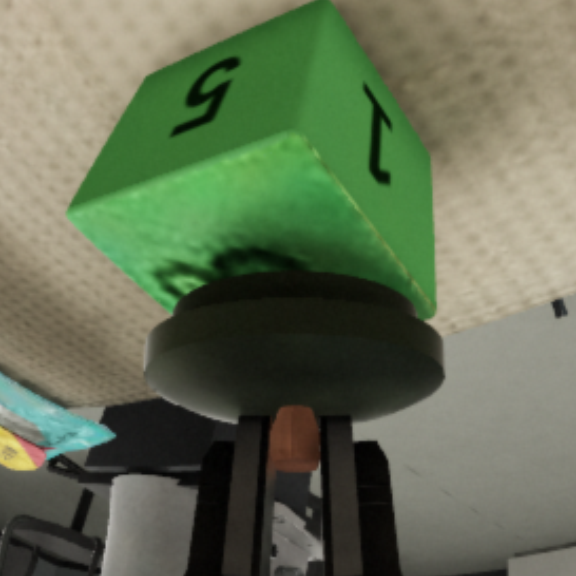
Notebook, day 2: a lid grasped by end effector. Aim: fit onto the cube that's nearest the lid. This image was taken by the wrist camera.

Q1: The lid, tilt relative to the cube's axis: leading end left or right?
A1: left
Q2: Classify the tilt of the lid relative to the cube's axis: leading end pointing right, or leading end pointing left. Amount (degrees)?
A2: left, 9.2°
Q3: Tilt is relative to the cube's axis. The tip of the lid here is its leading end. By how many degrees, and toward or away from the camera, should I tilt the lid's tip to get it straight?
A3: 10.0 degrees, away from the camera.
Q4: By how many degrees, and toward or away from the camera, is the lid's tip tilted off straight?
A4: 10.0 degrees, toward the camera.
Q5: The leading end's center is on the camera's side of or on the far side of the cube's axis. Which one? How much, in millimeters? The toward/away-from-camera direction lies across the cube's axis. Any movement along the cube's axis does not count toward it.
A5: far side, 1.3 mm
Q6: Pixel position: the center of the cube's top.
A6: [248, 273]
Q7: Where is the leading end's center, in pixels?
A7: [294, 328]
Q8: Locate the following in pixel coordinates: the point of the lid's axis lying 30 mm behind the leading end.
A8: [294, 455]
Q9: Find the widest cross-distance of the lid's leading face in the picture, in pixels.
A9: 245 px
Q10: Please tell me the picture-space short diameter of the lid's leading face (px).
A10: 97 px
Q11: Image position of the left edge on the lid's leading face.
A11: [171, 319]
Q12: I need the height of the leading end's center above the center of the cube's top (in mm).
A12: 12.2 mm
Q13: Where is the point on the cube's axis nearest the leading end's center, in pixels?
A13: [238, 313]
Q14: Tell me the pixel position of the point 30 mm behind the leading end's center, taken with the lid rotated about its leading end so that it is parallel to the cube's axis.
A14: [273, 445]
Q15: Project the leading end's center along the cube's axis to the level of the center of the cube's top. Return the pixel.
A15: [301, 287]
